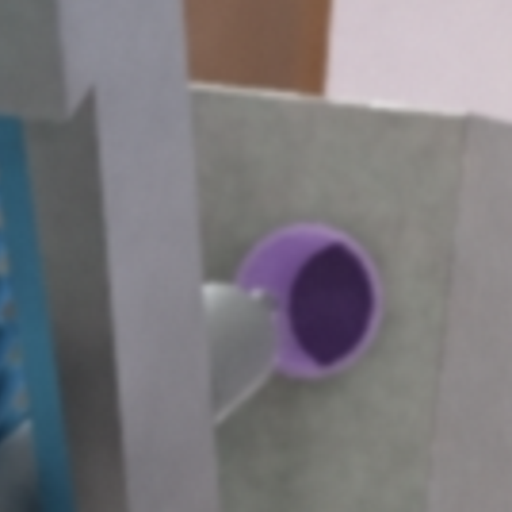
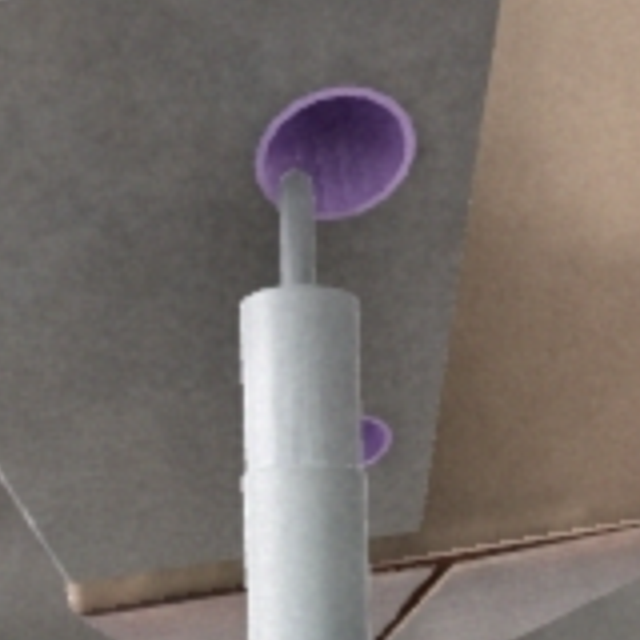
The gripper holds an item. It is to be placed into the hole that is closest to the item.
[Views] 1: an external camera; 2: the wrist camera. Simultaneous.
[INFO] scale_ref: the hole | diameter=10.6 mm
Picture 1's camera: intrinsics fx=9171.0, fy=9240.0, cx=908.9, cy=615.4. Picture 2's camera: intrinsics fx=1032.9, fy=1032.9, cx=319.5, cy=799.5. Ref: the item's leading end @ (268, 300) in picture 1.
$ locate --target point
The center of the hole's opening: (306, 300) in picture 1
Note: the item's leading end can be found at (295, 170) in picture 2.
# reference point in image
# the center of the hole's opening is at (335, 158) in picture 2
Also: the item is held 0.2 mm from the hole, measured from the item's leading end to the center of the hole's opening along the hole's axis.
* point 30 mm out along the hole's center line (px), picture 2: (402, 528)
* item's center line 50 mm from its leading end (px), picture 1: (22, 511)
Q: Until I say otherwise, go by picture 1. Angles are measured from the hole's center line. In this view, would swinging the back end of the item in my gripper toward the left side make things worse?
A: Yes
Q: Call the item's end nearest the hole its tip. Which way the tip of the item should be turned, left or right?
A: It should be turned to the left.
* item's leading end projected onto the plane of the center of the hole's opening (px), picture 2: (295, 168)
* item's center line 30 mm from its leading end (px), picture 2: (308, 580)
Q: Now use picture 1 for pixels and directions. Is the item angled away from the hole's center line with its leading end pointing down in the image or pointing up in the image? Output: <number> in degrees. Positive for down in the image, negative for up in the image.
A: -19
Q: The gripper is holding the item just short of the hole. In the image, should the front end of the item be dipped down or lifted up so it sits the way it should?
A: down
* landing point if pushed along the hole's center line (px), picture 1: (268, 301)
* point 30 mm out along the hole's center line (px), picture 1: (219, 289)
